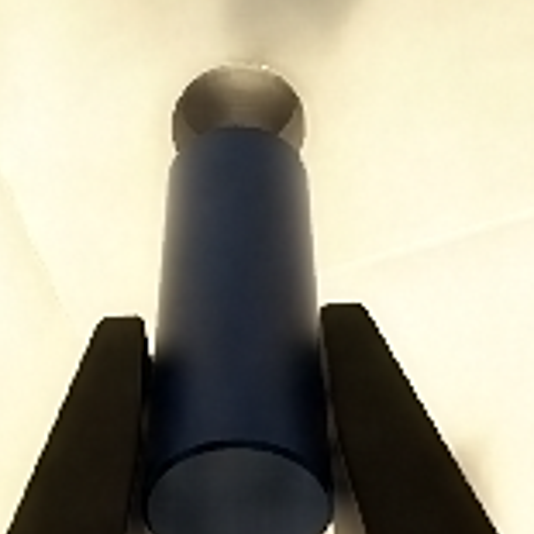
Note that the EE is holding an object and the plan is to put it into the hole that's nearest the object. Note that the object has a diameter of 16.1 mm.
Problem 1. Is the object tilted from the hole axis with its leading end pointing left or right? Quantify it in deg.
Right, 1.1°

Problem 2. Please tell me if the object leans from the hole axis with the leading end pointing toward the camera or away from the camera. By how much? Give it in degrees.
Toward, 9.5°

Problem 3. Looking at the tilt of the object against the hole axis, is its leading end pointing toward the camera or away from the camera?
Toward

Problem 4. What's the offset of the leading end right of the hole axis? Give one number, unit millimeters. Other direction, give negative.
-0.4
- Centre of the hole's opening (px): x=238, y=128
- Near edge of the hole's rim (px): x=236, y=63
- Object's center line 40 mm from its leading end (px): x=237, y=434
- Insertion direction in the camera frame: [0.00, -0.48, 0.88]
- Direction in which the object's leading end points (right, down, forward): [0.01, -0.62, 0.78]
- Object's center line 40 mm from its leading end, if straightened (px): x=244, y=375
